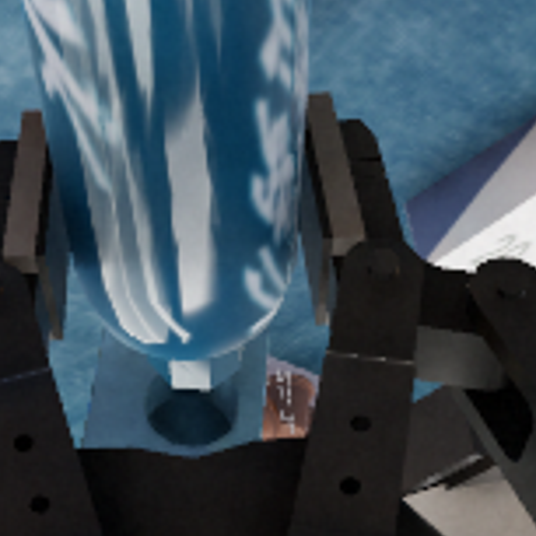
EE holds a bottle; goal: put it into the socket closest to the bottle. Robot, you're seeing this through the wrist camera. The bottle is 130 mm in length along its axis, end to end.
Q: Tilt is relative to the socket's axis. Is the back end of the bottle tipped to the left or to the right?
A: left
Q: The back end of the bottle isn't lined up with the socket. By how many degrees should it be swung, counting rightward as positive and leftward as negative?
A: +6°
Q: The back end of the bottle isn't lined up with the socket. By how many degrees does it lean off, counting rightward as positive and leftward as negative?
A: -6°
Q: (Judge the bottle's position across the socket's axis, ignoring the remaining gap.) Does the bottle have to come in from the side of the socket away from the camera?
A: Yes
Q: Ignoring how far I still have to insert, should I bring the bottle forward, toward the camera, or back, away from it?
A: I should bring it forward.
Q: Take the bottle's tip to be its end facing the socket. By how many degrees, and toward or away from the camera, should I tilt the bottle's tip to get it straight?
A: 2 degrees, toward the camera.
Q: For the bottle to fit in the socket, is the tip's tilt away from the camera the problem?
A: Yes
